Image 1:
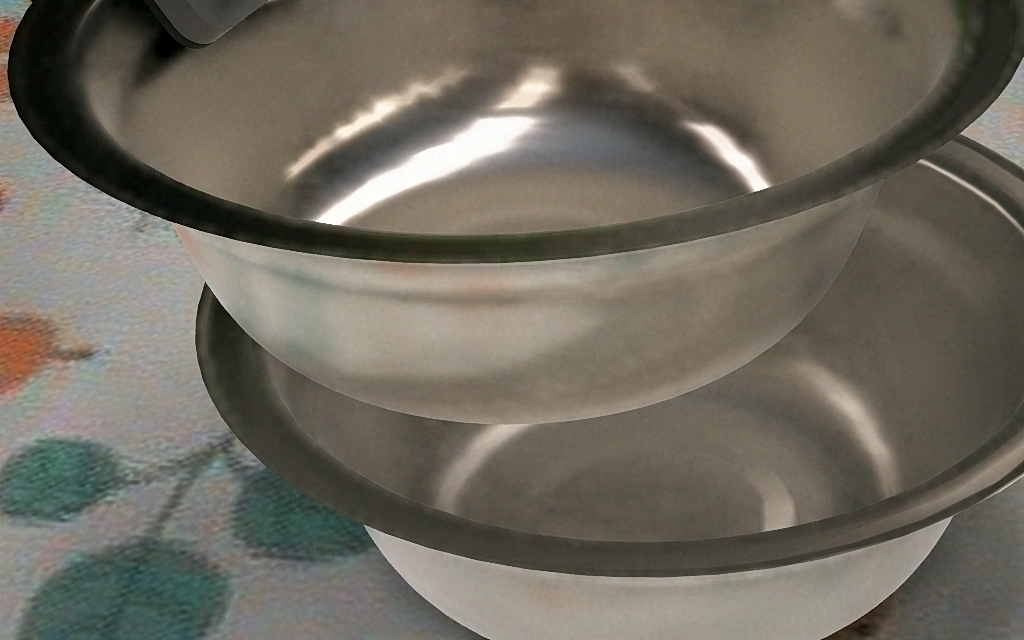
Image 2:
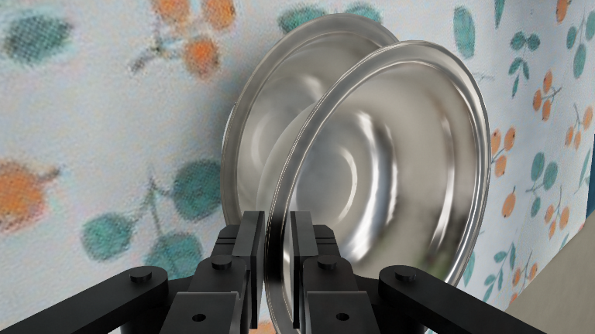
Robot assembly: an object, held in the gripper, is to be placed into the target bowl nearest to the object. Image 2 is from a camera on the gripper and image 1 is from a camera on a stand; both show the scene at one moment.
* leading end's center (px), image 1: [529, 284]
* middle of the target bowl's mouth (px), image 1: [650, 282]
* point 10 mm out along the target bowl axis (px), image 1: [649, 224]
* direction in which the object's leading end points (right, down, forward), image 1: [0.05, 0.84, 0.55]
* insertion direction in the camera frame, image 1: [0.05, 0.84, 0.54]
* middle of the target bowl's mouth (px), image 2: [341, 159]
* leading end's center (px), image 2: [323, 189]
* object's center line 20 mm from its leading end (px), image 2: [355, 200]
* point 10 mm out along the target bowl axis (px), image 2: [356, 164]
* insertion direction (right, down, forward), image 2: [-0.64, -0.21, 0.74]
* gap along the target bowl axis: 3 mm
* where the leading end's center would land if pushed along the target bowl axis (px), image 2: [318, 187]
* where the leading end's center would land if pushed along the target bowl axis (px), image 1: [530, 301]
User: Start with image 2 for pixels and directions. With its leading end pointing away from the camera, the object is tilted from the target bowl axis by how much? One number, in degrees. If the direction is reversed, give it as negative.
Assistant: -0.1
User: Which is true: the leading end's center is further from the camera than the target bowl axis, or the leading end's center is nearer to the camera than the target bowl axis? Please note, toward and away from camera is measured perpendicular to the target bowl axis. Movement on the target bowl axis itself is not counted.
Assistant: nearer
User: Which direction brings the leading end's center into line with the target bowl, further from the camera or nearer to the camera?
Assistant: further
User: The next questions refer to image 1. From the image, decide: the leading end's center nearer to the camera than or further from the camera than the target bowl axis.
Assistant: nearer
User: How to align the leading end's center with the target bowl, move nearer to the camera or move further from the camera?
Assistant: further
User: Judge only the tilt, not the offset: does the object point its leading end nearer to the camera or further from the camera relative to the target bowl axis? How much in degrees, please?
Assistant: 0.0 degrees
